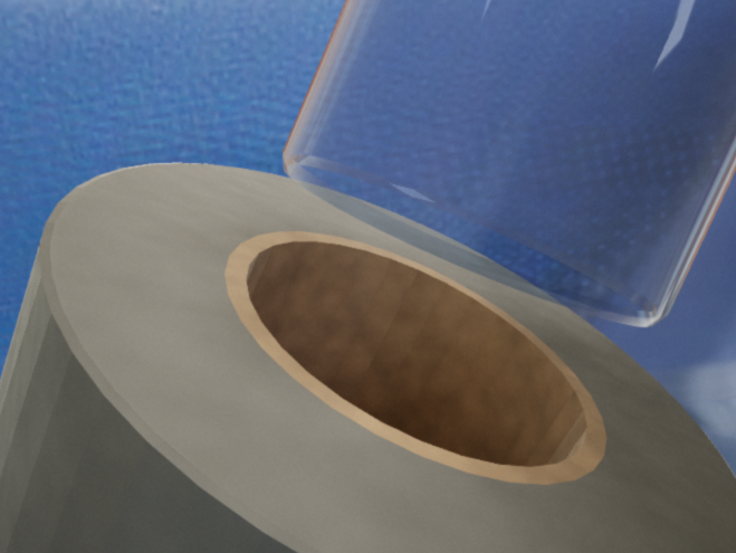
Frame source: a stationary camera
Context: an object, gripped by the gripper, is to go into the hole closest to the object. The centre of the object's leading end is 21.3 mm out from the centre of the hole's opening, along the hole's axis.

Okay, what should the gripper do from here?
Tilt the object's rear end 5° right and 10° toward the camera, pivoting on its leading end. Shift the object 1 mm right and 6 mm away from the camera. Then slide it straight in.
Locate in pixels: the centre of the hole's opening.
(420, 338)
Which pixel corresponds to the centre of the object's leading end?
(466, 239)
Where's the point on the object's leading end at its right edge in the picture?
(657, 320)
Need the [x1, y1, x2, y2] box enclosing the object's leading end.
[279, 162, 658, 329]
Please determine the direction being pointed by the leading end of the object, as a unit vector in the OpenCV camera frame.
[-0.37, 0.89, 0.26]
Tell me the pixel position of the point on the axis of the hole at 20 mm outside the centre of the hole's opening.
(474, 240)
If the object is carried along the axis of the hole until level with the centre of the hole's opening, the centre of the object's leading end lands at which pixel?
(407, 348)
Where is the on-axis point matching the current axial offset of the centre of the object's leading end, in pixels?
(477, 233)
